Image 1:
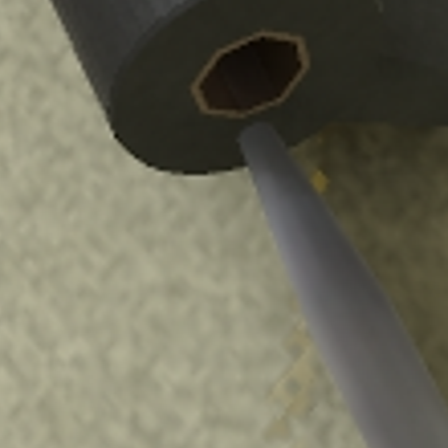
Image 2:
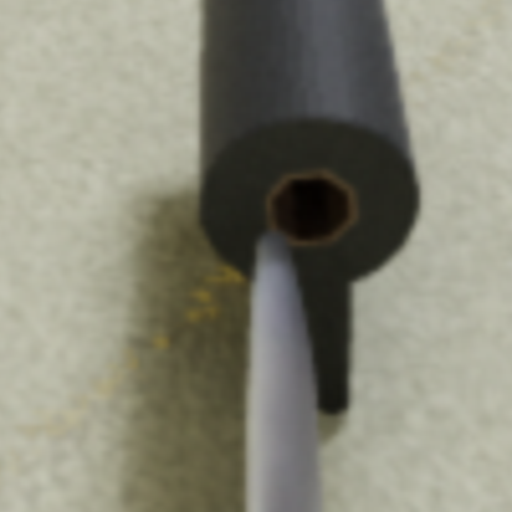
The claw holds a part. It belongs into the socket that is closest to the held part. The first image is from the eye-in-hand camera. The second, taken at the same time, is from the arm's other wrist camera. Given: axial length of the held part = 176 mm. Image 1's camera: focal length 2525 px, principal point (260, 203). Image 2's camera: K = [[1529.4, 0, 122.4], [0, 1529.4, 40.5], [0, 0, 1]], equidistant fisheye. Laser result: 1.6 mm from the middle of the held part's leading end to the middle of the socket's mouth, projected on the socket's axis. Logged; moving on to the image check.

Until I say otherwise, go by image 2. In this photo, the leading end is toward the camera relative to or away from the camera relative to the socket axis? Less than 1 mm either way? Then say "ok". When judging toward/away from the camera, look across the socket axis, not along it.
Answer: Away

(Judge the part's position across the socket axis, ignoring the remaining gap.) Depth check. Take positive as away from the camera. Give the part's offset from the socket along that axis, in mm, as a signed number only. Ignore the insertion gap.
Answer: +2
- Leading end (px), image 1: (253, 130)
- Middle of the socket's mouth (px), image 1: (250, 76)
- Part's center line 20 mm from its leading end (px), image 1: (362, 346)
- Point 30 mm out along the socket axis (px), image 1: (423, 407)
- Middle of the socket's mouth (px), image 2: (309, 209)
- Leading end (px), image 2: (273, 239)
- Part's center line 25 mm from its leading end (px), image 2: (279, 429)
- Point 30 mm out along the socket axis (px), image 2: (327, 438)
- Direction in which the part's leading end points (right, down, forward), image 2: [0.06, -0.53, 0.85]
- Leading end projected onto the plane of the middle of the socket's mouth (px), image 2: (272, 229)
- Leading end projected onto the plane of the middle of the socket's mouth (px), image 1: (245, 115)

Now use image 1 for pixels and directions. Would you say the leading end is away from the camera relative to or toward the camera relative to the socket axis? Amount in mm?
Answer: Away, 4 mm

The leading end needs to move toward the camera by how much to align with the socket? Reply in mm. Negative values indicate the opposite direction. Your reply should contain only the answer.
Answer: 4
